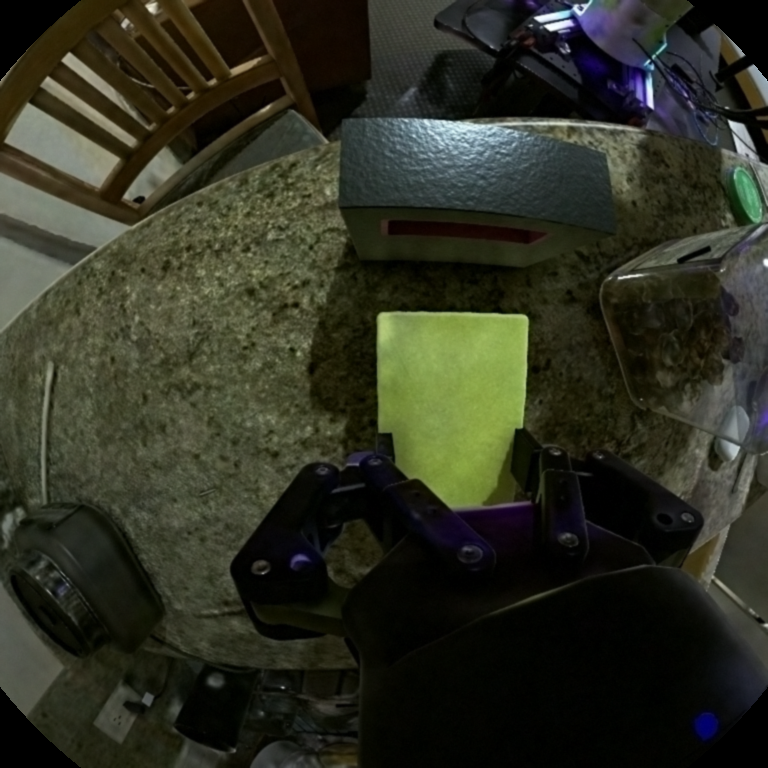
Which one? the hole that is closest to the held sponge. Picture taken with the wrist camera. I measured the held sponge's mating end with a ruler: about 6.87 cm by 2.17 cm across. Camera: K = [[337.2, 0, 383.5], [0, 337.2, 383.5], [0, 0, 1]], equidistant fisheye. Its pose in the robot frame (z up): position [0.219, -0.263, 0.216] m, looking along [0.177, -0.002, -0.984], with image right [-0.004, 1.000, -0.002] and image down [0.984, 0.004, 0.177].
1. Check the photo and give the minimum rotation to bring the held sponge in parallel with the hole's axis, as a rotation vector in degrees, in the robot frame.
[0, 0, -1]
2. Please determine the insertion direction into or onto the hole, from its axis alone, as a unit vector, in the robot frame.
[-1.00, 0.00, 0.00]
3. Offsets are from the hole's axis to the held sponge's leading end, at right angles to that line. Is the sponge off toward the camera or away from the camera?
away from the camera
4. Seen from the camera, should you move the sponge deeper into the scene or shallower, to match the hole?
Shallower
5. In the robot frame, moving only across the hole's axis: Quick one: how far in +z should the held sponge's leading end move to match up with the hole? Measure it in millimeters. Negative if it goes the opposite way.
5.4
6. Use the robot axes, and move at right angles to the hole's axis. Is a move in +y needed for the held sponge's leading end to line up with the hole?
yes
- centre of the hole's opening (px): [467, 231]
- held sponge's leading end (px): [451, 312]
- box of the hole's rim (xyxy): [387, 220, 549, 244]
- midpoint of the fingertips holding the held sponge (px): [445, 434]
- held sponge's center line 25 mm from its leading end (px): [451, 366]
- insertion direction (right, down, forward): [0.00, -0.98, -0.18]
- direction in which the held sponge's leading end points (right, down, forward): [-0.01, -0.98, -0.18]
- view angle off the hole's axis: 74 deg
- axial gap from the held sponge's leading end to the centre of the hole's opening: 37.2 mm
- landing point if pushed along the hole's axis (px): [451, 233]
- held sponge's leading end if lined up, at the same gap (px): [467, 312]
